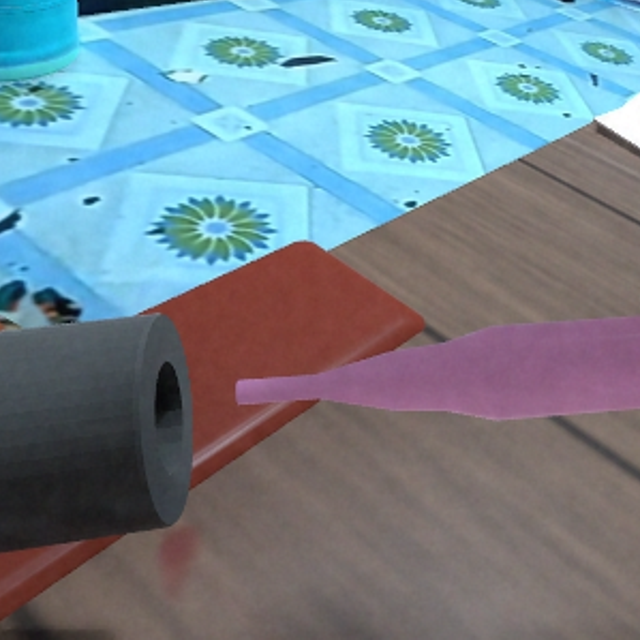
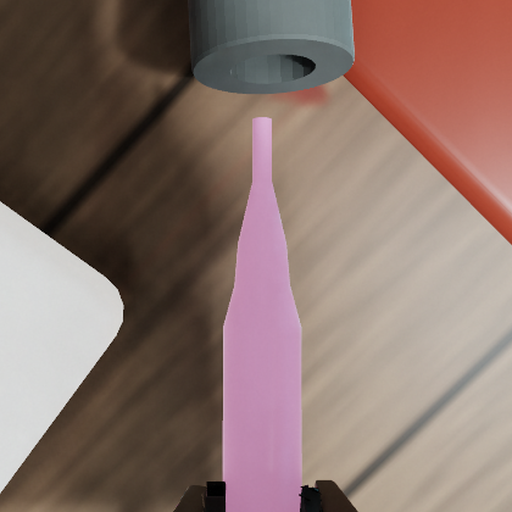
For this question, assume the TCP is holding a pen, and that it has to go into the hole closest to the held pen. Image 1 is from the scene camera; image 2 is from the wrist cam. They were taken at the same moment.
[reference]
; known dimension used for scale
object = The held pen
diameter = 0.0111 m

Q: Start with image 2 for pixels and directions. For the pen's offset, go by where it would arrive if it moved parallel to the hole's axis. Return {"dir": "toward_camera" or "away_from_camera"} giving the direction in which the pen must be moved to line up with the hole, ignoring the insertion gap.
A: {"dir": "away_from_camera"}
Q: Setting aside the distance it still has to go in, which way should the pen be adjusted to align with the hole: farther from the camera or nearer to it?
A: Farther
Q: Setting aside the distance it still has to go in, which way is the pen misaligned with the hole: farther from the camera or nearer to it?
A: Nearer
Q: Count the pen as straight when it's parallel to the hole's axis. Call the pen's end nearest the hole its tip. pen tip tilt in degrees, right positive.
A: 3
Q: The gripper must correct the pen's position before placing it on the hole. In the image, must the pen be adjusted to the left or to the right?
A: To the right
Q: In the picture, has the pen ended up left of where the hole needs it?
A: Yes
